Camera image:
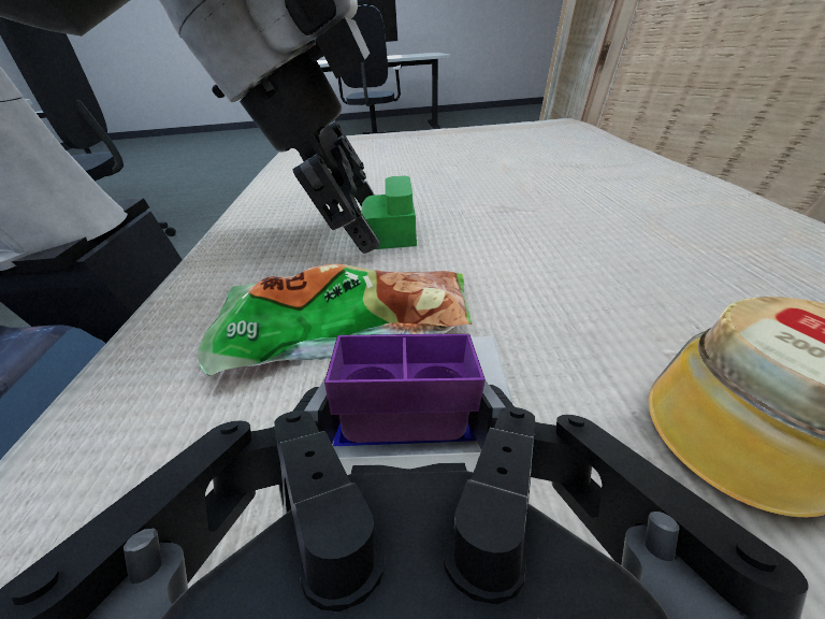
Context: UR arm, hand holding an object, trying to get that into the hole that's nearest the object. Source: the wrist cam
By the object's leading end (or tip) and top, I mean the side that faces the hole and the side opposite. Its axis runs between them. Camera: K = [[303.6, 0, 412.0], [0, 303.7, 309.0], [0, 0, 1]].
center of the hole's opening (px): (404, 409)
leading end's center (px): (404, 416)
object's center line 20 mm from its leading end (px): (404, 387)
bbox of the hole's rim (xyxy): [338, 381, 471, 443]
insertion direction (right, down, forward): [0.05, 0.74, 0.67]
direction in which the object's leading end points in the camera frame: [-0.02, 0.86, 0.52]
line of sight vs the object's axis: 39°
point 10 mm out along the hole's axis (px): (403, 399)
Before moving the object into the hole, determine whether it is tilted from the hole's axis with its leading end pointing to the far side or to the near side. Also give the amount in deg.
10° to the near side
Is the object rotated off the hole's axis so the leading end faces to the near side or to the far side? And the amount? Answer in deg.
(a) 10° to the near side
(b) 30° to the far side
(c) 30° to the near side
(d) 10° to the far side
a
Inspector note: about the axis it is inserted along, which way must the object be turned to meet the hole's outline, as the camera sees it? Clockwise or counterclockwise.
clockwise
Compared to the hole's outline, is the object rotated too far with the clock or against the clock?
against
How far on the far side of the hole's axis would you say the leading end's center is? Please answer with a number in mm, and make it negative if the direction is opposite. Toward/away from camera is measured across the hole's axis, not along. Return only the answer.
-7
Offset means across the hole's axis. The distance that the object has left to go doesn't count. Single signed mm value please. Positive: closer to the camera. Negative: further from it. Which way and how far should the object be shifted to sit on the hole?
-7
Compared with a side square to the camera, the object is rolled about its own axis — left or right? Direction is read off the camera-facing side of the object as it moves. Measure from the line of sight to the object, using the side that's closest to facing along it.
right
